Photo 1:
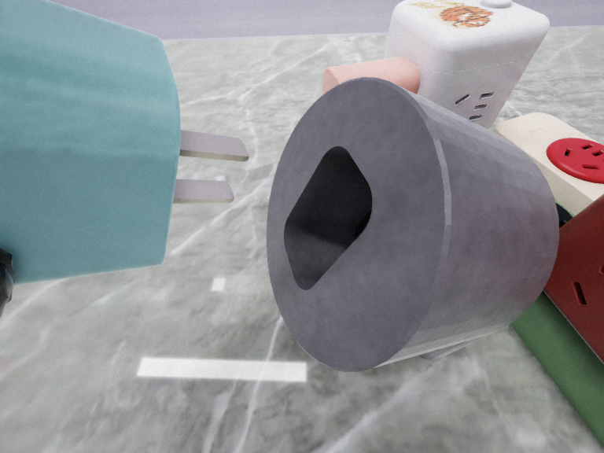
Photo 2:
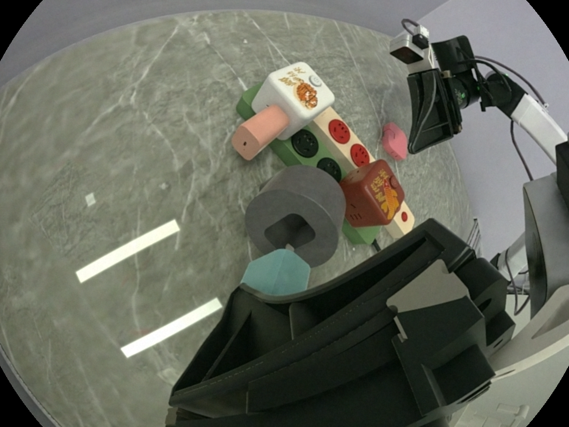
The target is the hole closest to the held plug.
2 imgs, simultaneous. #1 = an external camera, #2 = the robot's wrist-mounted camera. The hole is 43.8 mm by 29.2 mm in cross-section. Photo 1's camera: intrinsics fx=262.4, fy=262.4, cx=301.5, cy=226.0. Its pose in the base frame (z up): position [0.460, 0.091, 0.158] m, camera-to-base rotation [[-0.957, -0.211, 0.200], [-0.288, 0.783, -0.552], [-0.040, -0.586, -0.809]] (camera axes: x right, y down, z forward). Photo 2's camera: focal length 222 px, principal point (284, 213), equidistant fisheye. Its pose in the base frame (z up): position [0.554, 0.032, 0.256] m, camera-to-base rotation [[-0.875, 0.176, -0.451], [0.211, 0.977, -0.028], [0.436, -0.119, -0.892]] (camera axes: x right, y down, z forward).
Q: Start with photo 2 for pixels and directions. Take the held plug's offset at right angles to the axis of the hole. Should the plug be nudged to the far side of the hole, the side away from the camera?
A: Yes

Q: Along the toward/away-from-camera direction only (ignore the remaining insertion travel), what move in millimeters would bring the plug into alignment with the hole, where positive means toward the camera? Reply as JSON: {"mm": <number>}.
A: {"mm": -12}

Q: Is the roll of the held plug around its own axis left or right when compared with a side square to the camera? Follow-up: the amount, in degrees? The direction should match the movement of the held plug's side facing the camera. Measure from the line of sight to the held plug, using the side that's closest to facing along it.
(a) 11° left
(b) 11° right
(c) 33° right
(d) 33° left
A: c

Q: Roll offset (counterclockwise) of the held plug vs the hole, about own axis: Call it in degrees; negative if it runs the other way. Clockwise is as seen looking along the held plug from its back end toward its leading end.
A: -1

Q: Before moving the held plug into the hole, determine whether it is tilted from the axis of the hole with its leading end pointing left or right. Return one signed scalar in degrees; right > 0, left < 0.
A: -7

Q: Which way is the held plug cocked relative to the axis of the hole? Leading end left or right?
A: Left

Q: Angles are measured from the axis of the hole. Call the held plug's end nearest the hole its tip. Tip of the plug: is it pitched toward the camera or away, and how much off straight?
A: Toward, 4°
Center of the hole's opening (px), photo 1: (317, 222)
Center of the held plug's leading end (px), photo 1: (238, 172)
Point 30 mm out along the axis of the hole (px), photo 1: (216, 214)
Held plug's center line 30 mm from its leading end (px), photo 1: (67, 161)
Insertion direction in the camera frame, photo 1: [0.86, 0.06, 0.50]
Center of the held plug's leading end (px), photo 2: (284, 248)
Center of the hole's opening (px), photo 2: (288, 234)
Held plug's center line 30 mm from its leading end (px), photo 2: (272, 285)
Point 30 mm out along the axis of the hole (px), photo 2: (275, 259)
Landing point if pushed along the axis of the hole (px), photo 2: (295, 226)
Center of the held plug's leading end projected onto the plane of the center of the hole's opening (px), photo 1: (332, 188)

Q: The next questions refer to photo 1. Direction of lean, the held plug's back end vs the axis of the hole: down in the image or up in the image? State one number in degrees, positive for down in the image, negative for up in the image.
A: 6

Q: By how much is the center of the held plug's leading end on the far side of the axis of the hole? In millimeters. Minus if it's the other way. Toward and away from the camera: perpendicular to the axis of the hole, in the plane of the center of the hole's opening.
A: -5

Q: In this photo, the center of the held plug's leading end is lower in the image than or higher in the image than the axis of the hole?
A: Higher
